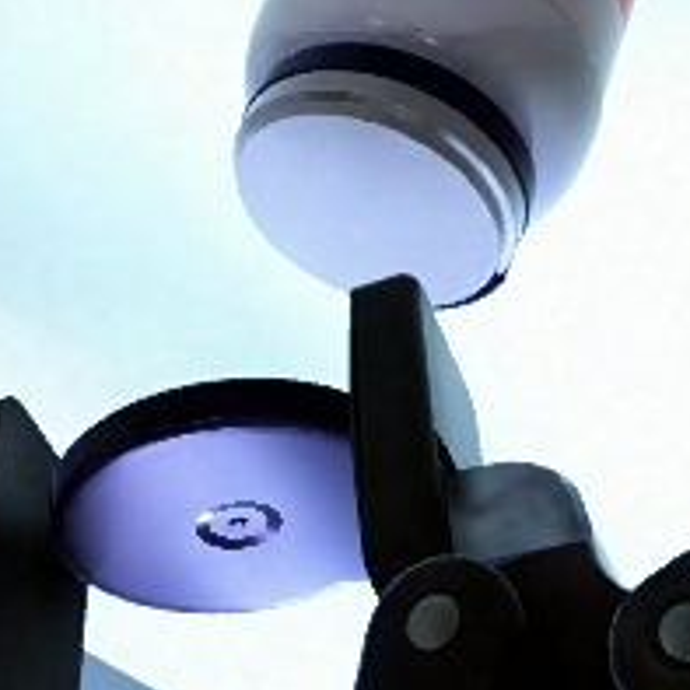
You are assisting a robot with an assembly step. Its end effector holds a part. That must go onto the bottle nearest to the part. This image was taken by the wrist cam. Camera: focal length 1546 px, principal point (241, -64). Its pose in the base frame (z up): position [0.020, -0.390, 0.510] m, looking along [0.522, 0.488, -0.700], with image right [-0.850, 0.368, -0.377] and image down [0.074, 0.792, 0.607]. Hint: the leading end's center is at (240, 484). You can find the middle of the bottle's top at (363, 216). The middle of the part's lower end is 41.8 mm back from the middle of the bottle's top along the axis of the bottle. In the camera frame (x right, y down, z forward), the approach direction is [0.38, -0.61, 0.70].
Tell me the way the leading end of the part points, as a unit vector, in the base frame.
[0.41, -0.16, -0.90]

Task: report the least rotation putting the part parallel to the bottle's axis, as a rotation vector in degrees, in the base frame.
[10, 24, 0]
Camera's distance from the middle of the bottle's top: 19.8 cm

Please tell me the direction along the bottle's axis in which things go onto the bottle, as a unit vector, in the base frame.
[0.00, 0.00, -1.00]
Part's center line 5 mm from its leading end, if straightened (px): (221, 526)
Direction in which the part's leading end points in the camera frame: [-0.07, -0.64, 0.76]
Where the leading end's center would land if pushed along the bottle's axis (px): (368, 195)

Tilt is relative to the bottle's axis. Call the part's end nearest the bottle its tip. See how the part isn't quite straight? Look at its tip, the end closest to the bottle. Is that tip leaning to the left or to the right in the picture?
Left

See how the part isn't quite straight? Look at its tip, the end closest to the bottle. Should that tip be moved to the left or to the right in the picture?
Right

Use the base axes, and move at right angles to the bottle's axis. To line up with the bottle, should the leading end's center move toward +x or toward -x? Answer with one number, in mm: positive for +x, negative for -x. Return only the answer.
+2.1

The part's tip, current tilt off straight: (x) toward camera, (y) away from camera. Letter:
y

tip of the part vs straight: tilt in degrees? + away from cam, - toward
+7°

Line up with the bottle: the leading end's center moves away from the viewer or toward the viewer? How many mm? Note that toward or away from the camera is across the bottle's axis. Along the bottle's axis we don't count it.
Away, 4.3 mm

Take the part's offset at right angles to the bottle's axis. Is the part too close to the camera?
Yes.

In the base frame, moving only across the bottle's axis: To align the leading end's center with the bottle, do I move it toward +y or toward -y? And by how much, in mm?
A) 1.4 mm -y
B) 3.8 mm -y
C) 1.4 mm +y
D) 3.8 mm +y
D
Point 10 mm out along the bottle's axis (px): (336, 277)
